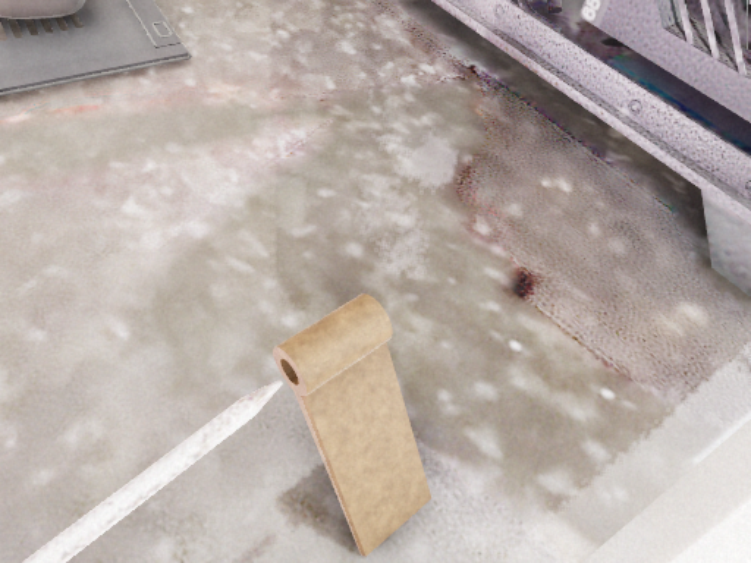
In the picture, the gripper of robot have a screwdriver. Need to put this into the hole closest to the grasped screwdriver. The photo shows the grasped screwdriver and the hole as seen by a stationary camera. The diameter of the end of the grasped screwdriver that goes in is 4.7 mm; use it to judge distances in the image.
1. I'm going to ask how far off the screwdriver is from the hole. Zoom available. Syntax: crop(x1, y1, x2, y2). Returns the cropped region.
crop(150, 300, 370, 520)
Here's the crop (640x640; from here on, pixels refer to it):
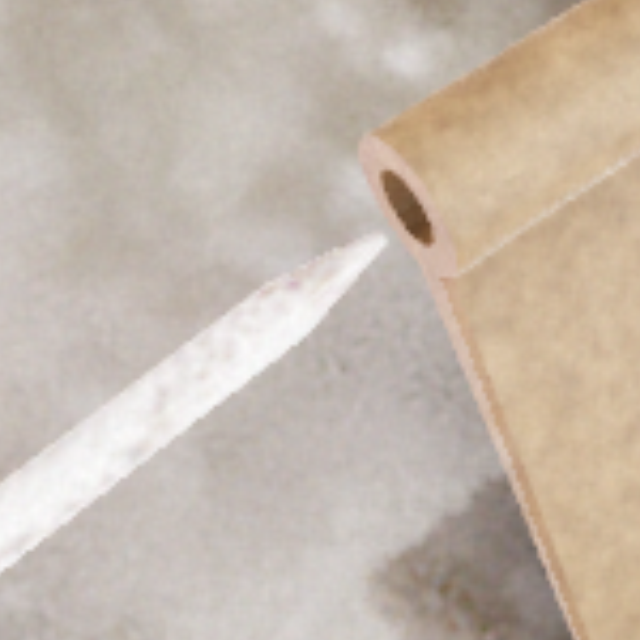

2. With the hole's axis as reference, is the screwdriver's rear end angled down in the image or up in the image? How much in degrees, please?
Down, 4 deg

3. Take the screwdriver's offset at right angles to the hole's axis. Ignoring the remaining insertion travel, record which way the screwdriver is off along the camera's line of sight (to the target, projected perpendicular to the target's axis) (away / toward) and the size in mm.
Toward, 5 mm

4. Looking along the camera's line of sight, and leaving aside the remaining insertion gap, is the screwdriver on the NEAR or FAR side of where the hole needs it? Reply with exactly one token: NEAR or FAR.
NEAR

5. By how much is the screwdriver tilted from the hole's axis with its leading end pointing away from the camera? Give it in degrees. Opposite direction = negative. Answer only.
-2

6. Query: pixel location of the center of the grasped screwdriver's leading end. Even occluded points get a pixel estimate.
(382, 236)

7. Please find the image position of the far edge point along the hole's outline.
(395, 214)

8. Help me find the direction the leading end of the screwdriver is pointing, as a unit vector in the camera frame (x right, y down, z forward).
[0.72, -0.52, 0.45]

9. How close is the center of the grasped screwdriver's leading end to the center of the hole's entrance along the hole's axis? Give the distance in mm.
4 mm

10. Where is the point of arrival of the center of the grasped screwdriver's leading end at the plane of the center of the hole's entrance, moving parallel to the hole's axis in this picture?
(429, 206)
